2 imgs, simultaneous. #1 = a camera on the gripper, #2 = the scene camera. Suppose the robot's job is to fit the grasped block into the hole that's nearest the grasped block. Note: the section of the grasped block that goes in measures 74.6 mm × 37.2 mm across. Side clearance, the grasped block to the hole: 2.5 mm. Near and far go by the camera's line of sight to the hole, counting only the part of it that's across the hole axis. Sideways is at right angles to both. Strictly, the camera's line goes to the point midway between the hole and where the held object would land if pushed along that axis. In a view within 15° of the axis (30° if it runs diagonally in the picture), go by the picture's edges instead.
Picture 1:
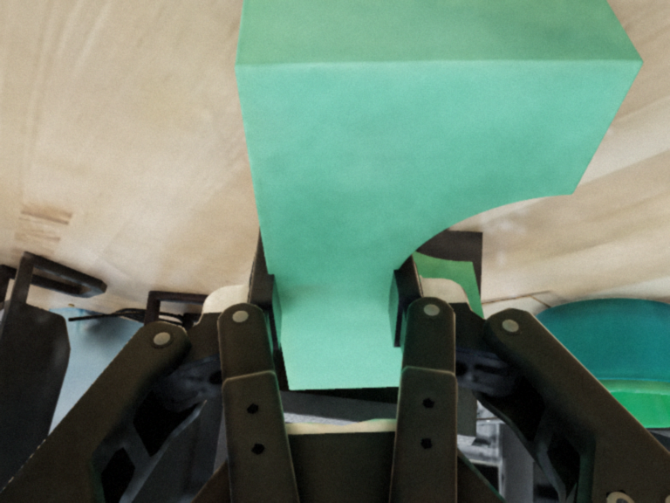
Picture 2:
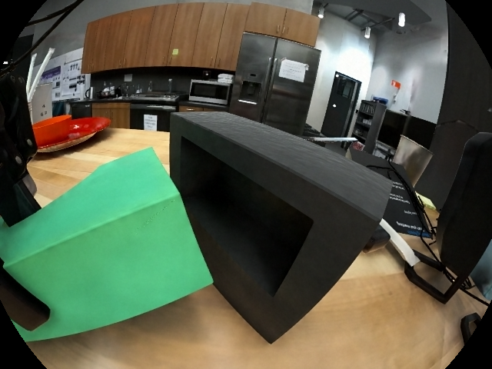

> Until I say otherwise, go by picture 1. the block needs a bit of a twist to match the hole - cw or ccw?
cw

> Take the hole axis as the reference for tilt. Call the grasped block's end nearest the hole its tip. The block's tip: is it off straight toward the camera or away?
Toward, by 6°.

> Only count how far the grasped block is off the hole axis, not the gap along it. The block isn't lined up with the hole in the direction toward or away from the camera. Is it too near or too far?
Too near

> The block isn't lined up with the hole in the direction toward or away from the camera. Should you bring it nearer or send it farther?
Farther

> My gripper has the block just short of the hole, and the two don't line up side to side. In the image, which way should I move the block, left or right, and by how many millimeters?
Left, 13 mm

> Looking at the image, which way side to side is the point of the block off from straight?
Left
